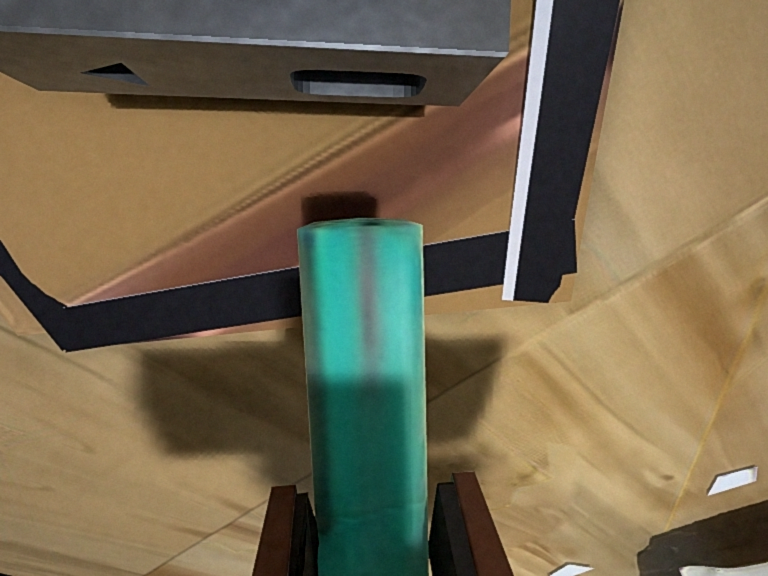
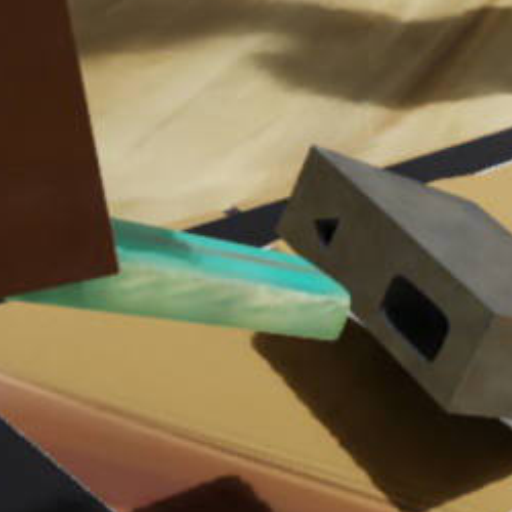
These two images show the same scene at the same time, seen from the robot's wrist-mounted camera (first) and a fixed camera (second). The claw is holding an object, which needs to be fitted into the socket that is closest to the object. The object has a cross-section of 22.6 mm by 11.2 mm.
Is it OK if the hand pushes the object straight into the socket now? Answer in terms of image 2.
No. Turn the object 6° clockwise, as seen from its rear end. Then push it straight in.

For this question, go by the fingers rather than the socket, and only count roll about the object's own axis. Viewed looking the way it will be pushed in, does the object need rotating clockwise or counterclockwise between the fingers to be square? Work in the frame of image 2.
clockwise

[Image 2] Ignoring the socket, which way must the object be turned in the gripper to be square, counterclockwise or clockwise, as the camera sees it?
It must be turned clockwise in the gripper.
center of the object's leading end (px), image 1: (360, 217)
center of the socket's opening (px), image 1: (358, 84)
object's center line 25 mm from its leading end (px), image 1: (365, 349)
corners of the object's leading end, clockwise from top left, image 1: (296, 219), (421, 215), (416, 216), (307, 220)
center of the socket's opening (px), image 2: (413, 318)
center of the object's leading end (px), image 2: (320, 298)
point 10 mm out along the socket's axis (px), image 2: (375, 310)
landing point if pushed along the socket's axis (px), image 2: (414, 317)
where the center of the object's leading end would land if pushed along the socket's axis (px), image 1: (359, 84)

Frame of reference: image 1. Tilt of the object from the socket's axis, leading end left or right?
left
